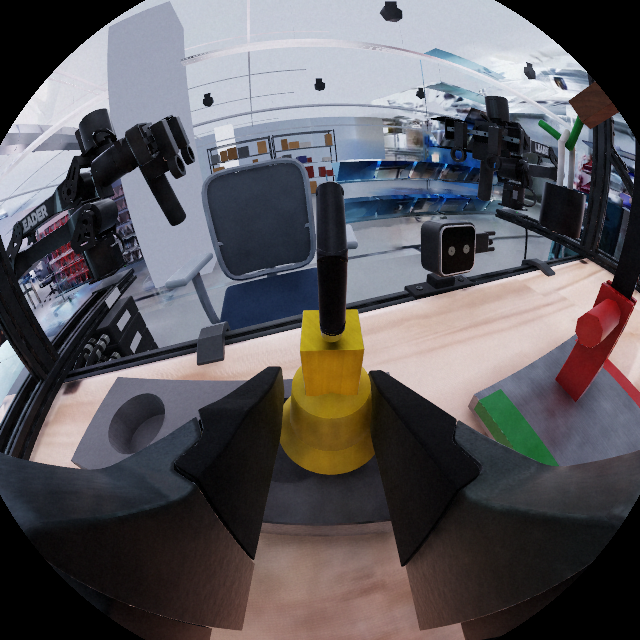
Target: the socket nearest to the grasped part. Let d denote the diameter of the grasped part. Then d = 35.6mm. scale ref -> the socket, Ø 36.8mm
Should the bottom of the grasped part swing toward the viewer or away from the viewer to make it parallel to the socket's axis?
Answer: Toward
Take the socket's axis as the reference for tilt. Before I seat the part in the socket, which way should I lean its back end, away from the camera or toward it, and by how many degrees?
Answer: Away from the camera, by 7 degrees.
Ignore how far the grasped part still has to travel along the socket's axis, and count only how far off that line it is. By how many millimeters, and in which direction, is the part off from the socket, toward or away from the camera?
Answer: 4.8 mm toward the camera
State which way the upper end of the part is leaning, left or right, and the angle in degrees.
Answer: Right, 3 degrees
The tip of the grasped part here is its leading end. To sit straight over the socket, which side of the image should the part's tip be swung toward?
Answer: Right
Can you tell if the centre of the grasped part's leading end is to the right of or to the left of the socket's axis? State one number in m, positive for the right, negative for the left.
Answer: 0.0155
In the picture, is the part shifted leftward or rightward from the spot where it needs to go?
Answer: It's shifted rightward.
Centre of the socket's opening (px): (288, 436)
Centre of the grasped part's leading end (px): (331, 423)
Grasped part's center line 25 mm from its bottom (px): (331, 380)
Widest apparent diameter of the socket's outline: 99 px
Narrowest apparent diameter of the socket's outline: 84 px
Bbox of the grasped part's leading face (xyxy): [277, 380, 384, 474]
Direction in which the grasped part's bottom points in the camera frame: [0.03, 0.76, 0.65]
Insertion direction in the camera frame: [0.11, 0.81, 0.57]
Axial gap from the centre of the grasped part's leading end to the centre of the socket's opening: 0.0089 m
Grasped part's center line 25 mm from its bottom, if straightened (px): (323, 373)
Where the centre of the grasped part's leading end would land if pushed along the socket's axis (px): (332, 435)
